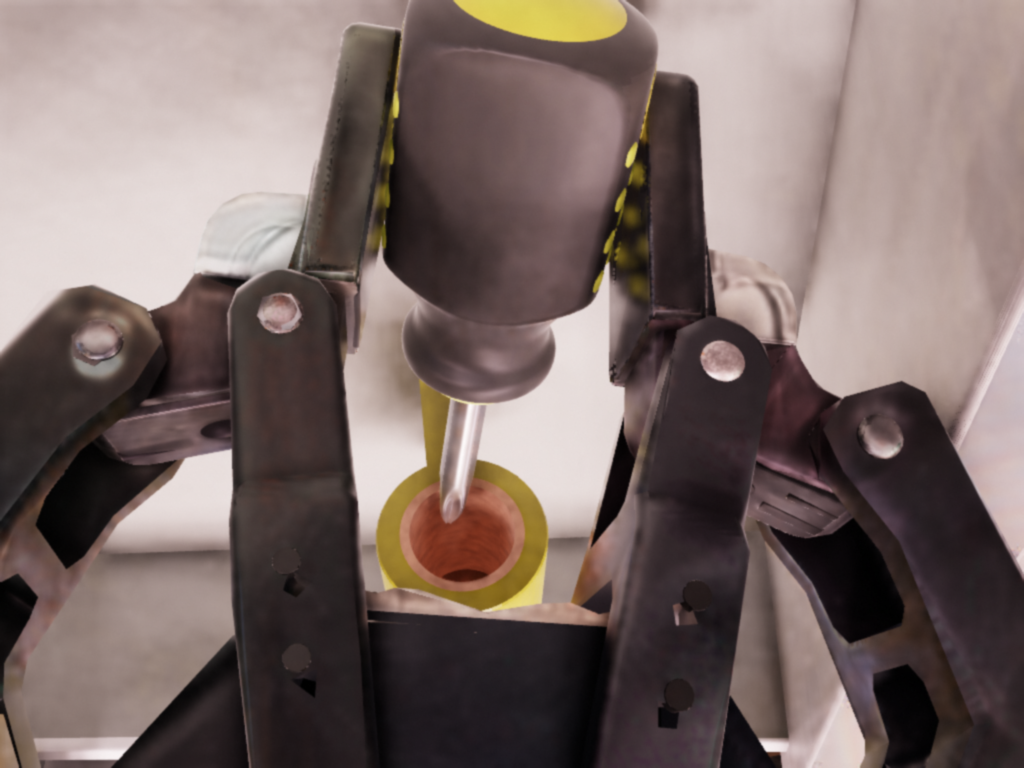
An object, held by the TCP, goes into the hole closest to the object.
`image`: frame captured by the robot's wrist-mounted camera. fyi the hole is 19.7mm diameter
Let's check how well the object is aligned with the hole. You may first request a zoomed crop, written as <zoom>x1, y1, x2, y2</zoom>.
<zoom>180, 250, 600, 670</zoom>
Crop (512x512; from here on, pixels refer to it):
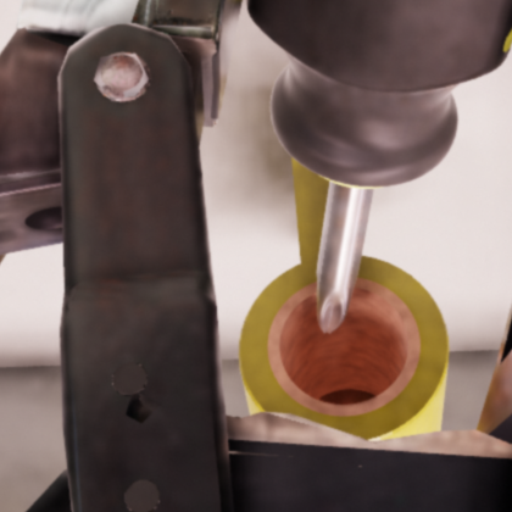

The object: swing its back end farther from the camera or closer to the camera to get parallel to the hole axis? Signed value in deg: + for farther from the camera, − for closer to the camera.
-12

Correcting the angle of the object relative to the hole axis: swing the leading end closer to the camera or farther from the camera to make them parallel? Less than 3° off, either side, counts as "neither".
farther
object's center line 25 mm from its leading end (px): (346, 216)
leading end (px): (327, 330)
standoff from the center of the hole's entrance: 0 mm
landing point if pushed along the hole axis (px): (327, 331)
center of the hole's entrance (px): (344, 344)

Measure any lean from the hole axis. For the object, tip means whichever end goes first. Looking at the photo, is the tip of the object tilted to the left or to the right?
To the left.

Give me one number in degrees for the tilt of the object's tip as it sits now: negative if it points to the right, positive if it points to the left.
+9°
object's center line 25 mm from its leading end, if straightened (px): (320, 248)

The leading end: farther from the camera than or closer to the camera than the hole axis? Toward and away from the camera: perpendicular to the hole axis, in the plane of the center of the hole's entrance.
farther

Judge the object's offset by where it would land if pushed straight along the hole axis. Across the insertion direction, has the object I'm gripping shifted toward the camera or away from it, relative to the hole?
It has shifted away from the camera.
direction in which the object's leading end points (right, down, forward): [-0.15, 0.72, 0.67]
